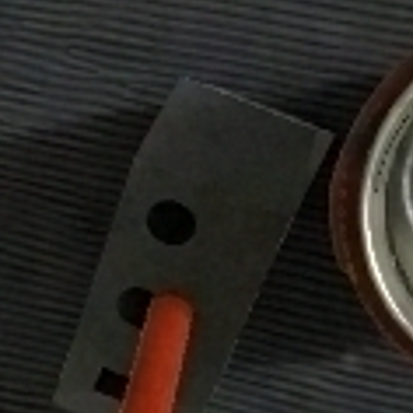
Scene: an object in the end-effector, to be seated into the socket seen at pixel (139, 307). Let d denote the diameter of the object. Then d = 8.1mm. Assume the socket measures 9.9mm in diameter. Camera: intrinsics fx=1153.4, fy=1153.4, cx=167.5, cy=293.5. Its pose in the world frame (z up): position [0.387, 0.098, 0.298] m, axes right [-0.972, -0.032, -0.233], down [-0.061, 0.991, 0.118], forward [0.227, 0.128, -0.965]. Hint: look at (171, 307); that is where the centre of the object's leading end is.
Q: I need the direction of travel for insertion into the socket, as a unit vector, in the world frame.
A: [0.00, -0.42, -0.91]
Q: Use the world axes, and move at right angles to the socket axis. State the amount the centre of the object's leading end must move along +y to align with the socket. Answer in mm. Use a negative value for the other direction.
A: 10.0
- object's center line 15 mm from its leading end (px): (159, 357)
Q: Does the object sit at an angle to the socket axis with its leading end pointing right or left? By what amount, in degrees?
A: 5 deg left
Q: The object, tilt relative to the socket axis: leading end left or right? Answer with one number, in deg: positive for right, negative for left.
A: -5
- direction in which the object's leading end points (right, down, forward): [0.14, -0.57, 0.81]
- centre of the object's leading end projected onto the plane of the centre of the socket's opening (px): (189, 263)
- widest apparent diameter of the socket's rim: 48 px
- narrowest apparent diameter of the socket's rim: 39 px
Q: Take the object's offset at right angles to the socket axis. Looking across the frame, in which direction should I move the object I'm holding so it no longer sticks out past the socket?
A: To the left.
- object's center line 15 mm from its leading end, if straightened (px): (152, 353)
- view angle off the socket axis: 36 deg
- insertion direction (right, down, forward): [0.22, -0.53, 0.82]
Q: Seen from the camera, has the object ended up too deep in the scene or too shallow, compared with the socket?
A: Too shallow
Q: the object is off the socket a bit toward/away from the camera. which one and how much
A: toward, 14.7 mm
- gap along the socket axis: 16.0 mm
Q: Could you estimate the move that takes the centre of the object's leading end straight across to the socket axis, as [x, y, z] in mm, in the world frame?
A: [11.1, 10.0, -4.7]
